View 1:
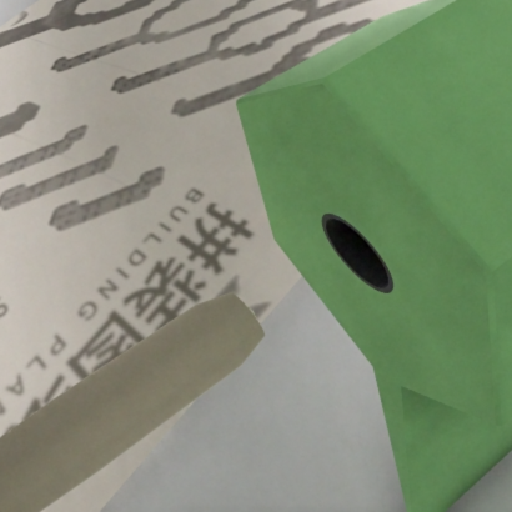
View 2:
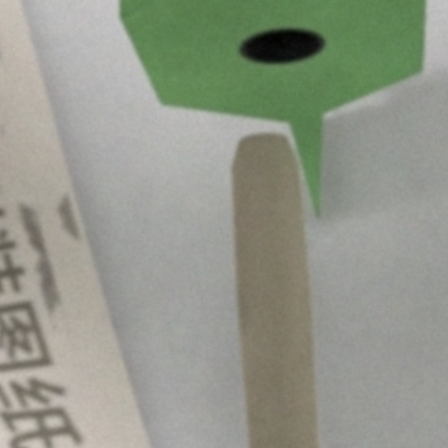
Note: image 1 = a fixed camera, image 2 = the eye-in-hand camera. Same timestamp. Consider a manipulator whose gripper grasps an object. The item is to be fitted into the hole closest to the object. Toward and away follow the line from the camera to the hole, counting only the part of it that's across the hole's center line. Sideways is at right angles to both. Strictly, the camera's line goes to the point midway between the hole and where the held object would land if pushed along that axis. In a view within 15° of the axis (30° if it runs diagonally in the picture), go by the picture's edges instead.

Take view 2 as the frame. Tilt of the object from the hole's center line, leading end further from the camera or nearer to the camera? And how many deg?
nearer, 1 deg

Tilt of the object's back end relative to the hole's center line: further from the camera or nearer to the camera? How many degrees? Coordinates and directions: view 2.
further, 1 deg

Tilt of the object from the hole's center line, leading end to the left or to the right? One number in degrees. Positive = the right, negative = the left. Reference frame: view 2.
0

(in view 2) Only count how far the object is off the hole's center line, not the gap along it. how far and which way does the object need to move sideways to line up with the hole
5 mm right

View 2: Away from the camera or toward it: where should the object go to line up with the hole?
Toward it

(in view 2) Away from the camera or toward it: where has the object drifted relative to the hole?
Away from it
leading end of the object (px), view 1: [252, 310]
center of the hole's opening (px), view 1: [356, 252]
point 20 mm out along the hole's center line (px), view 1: [241, 334]
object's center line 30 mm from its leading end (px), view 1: [62, 444]
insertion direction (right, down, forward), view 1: [0.78, -0.49, 0.39]
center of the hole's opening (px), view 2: [282, 46]
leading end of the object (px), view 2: [262, 135]
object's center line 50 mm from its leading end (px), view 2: [282, 428]
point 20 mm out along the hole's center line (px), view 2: [291, 146]
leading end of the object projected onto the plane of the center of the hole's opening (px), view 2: [256, 60]
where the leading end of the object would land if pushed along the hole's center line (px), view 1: [337, 251]

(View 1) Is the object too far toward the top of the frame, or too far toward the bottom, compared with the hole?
Too far toward the top

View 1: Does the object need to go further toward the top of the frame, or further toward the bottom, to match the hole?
Further toward the bottom
